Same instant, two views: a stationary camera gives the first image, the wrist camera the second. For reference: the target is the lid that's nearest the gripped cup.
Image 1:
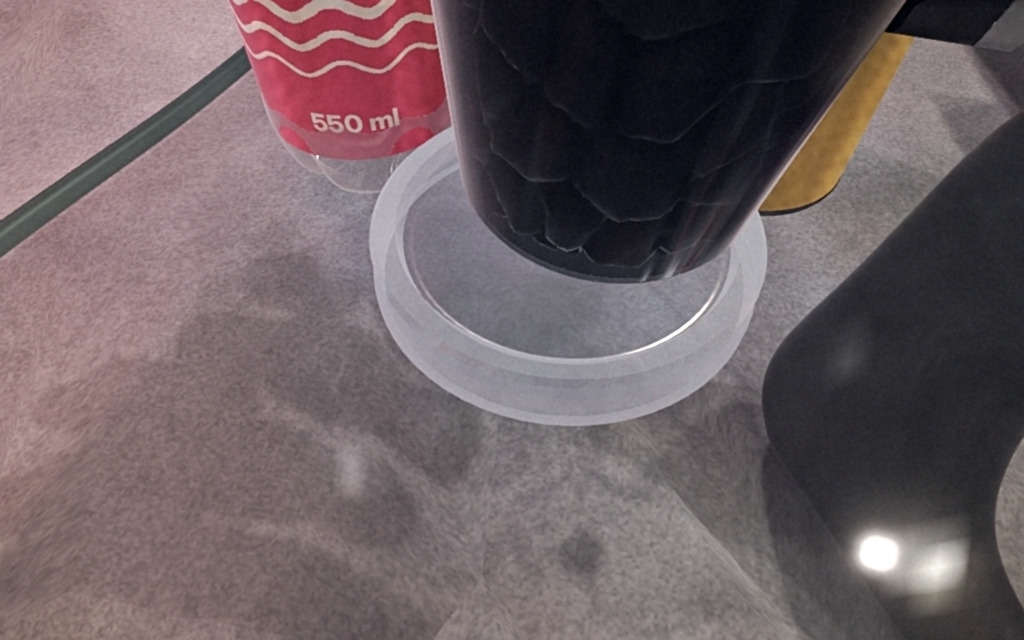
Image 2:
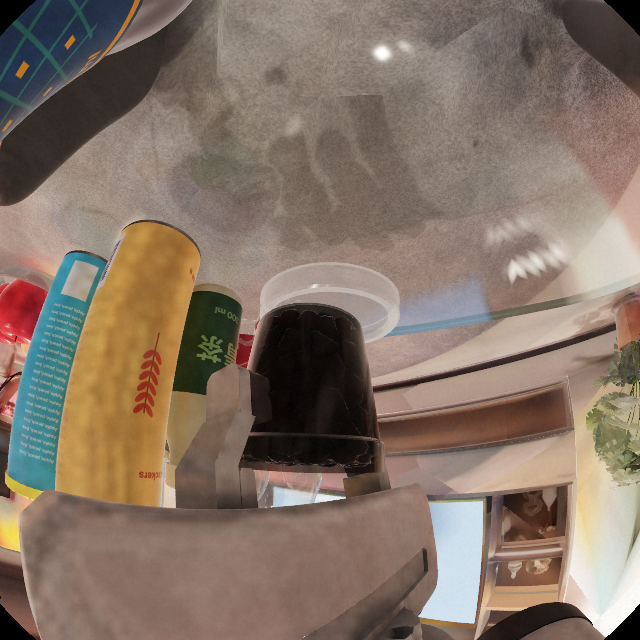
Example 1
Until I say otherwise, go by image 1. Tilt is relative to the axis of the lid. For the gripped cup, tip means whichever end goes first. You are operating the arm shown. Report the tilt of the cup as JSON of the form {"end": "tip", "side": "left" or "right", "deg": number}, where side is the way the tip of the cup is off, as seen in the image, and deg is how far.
{"end": "tip", "side": "left", "deg": 3}
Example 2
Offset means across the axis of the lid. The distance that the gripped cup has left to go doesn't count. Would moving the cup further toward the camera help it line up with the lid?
Yes
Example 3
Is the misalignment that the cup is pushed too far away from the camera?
Yes
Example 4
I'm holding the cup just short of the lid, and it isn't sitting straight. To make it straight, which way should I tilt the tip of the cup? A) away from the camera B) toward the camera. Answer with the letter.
B
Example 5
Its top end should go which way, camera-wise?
Away from the camera.
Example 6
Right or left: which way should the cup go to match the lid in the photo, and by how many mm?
Left, 5.7 mm
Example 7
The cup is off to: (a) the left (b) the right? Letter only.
b
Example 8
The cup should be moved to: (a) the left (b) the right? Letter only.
a
